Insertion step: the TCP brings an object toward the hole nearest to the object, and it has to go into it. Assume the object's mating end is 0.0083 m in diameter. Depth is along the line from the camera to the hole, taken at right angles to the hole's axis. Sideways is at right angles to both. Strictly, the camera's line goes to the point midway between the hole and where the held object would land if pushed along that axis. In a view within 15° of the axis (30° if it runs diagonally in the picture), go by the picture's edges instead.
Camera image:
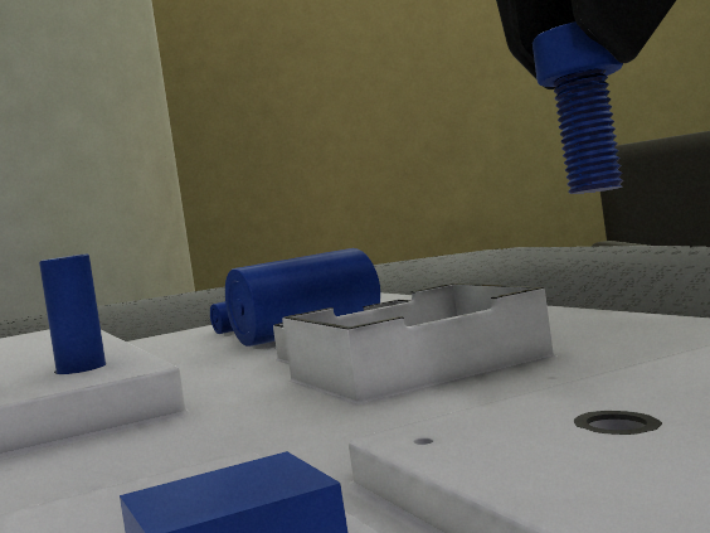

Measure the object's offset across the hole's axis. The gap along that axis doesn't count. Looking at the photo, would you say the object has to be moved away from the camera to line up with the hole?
No
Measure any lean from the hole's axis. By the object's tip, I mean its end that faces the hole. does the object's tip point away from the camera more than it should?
no
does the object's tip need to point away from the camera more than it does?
yes
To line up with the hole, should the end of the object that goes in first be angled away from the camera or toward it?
away
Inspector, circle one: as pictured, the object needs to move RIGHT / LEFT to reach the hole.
Left
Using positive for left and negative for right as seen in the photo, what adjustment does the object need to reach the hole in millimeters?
+1 mm
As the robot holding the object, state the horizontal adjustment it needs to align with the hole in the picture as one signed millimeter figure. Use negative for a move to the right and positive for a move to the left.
+1 mm
